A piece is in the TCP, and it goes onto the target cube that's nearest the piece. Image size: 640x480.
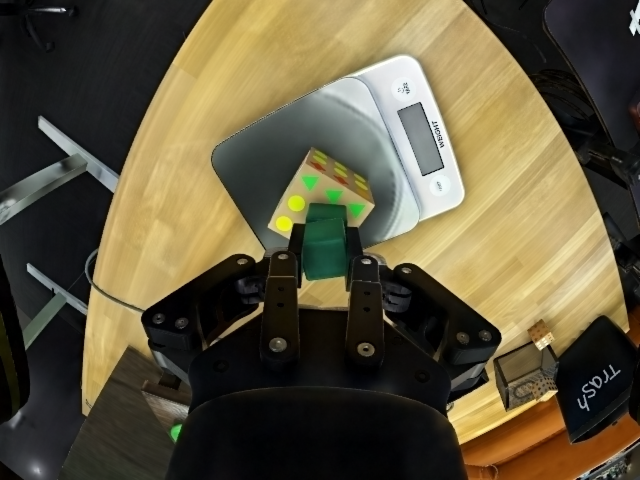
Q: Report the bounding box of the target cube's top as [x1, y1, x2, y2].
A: [304, 217, 347, 256]
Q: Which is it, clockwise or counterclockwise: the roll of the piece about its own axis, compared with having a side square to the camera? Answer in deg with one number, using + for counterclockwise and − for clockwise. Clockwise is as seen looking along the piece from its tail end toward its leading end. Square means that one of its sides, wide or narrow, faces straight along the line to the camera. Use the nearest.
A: 11
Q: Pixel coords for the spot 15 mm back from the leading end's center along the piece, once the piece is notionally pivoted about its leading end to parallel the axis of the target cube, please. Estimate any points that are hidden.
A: (323, 250)
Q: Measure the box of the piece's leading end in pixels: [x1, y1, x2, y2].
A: [300, 216, 348, 258]
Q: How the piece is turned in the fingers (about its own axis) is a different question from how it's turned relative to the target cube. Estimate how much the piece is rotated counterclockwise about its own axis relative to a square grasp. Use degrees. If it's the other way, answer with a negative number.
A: 14
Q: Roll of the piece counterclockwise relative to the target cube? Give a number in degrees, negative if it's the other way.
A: 14
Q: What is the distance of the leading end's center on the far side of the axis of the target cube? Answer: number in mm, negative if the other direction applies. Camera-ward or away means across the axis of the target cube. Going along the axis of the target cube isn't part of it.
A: 0.0
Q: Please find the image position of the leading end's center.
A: (325, 238)
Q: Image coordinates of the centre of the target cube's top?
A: (325, 237)
